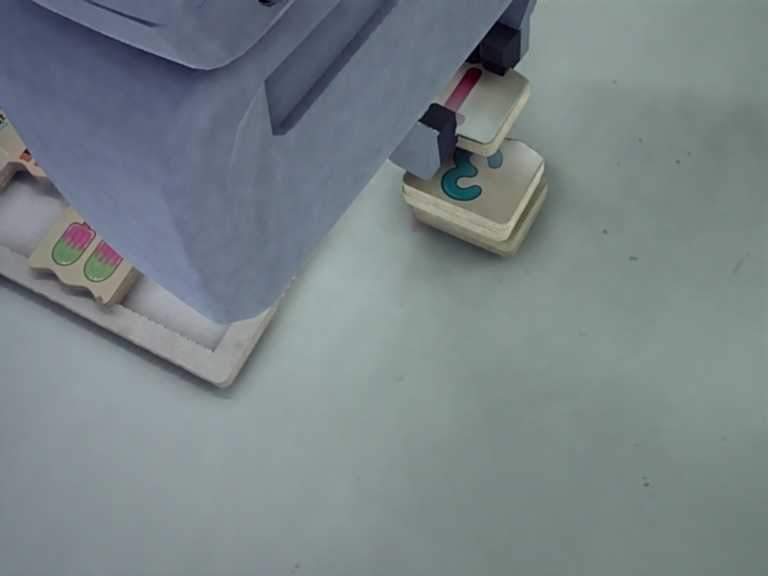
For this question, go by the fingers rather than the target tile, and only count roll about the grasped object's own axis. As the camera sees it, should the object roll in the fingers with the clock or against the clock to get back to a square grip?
with the clock
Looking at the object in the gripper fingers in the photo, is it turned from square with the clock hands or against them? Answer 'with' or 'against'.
against
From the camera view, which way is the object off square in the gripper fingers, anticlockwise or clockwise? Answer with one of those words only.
anticlockwise
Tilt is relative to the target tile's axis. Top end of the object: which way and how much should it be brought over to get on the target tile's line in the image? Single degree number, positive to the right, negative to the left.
3°
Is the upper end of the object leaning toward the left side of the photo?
Yes
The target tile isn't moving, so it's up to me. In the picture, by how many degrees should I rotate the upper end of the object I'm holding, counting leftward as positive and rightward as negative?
-3°
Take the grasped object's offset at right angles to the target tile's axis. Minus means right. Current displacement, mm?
2 mm
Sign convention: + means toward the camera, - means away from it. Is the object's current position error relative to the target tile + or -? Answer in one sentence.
The error is -.
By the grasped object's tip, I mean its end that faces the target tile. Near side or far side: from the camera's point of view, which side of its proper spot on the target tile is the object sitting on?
Far side
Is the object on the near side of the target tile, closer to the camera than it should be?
No
